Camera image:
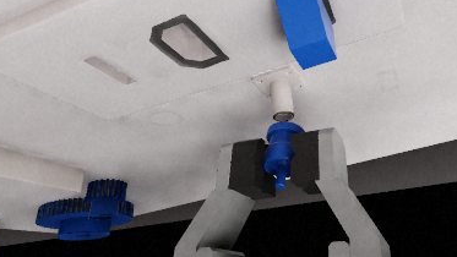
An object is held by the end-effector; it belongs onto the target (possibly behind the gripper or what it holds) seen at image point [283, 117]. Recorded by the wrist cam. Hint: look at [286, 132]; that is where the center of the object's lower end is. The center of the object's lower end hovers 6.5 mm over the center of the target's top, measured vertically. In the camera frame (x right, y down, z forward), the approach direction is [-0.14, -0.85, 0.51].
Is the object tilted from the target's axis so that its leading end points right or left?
right
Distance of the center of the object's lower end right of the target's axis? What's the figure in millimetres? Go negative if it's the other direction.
0.3
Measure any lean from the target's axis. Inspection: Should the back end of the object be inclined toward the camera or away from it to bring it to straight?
The back end should be inclined 14.3° away from the camera.
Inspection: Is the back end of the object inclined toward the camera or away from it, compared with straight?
The back end is inclined 14.3° toward the camera.
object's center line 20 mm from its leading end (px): [280, 181]
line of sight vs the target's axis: 64.5°
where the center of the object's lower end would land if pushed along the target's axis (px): [284, 117]
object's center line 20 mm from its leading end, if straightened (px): [293, 186]
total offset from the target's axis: 0.3 mm
